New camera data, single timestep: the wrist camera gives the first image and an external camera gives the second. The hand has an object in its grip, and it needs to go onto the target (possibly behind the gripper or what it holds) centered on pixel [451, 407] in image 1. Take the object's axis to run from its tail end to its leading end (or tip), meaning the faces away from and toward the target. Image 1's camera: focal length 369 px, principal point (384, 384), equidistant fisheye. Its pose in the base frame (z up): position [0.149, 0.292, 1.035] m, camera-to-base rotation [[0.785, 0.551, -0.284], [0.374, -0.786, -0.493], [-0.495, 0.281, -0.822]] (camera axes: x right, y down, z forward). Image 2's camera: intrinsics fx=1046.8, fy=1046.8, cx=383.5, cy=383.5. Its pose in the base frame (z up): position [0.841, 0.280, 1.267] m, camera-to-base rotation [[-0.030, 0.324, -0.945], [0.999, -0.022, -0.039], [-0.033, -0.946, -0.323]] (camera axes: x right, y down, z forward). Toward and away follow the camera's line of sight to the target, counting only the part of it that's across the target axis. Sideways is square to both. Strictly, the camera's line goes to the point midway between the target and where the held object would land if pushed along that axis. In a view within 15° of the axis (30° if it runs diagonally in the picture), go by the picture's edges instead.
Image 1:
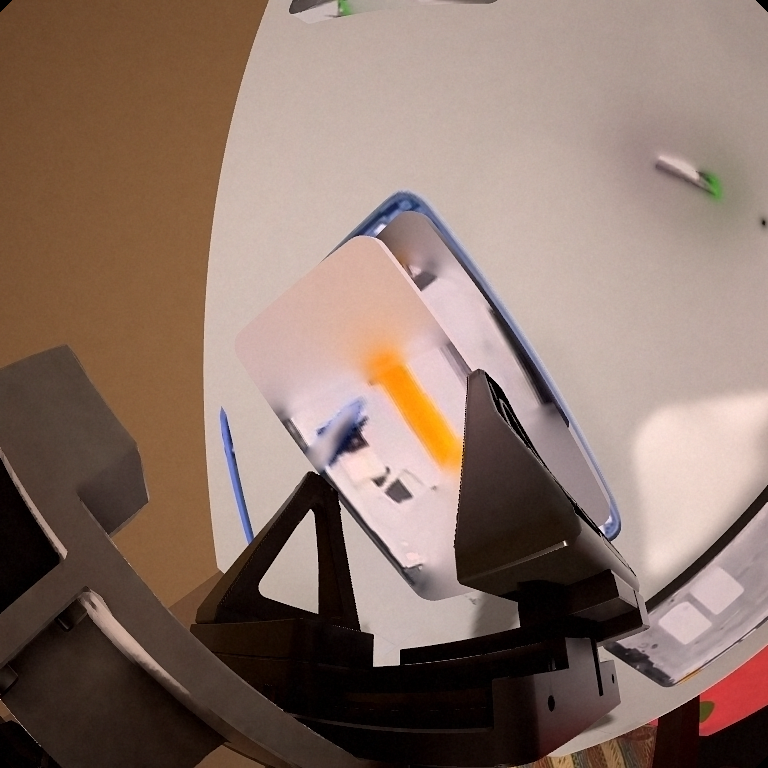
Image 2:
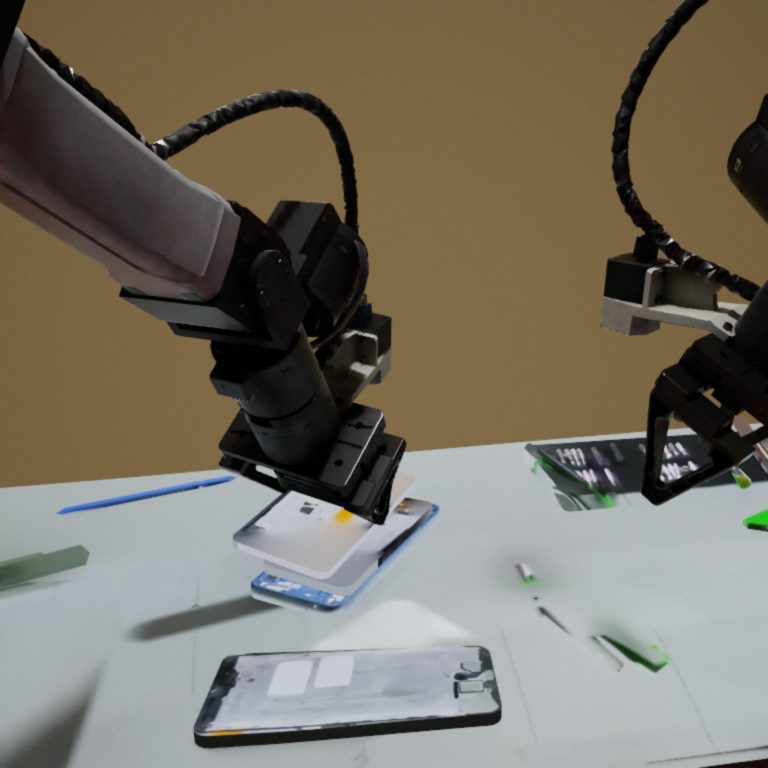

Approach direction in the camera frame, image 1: [0.49, -0.28, 0.82]
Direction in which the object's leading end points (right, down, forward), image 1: [0.36, -0.29, 0.89]
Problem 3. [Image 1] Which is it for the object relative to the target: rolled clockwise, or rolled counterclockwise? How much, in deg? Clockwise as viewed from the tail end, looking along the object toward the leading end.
1 deg counterclockwise
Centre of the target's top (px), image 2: (353, 533)
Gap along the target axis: 15 mm
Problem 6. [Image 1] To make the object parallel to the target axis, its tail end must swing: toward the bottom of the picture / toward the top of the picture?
Up
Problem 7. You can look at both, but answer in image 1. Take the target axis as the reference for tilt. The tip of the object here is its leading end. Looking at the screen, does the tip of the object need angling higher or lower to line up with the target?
Lower
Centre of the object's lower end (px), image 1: (404, 442)
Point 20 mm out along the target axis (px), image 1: (432, 426)
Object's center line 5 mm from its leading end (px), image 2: (330, 506)
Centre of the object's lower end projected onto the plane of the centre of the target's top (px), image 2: (331, 529)
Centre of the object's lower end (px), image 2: (330, 511)
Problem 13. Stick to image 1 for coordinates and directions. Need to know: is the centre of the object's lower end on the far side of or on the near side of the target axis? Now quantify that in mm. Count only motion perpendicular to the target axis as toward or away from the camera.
18 mm to the far side
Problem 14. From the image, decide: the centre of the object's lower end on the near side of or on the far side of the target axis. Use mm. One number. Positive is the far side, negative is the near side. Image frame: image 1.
18
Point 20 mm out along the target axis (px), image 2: (351, 509)
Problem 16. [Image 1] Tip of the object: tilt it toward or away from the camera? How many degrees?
Toward, 6°
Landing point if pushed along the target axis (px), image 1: (419, 428)
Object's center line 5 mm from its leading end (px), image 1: (399, 448)
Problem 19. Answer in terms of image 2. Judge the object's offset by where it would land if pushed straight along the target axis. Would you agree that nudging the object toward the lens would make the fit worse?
No
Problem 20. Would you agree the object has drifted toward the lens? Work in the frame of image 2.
No
